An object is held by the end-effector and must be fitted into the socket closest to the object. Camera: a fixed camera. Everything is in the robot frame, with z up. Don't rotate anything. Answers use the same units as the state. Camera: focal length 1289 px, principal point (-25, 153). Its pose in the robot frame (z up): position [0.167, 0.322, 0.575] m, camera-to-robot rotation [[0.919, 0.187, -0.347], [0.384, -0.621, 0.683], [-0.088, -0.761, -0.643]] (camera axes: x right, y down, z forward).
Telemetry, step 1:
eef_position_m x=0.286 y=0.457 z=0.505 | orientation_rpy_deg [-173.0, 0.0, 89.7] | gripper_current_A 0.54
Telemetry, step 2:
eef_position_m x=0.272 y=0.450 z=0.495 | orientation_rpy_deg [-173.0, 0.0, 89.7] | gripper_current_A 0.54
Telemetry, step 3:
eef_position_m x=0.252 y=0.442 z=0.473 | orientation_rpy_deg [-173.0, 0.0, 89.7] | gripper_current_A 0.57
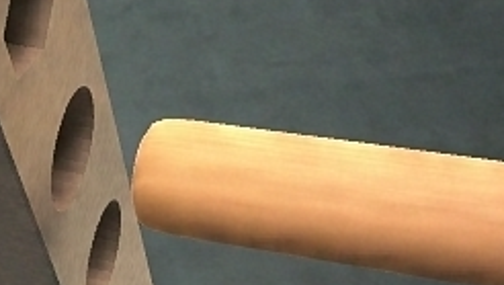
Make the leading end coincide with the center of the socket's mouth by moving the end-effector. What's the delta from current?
x=-0.011 y=0.003 z=-0.001
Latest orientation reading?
[-173.0, 0.0, 89.7]
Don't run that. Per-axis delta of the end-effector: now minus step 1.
x=-0.034 y=-0.015 z=-0.032
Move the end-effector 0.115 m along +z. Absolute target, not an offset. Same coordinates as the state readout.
x=0.252 y=0.442 z=0.588
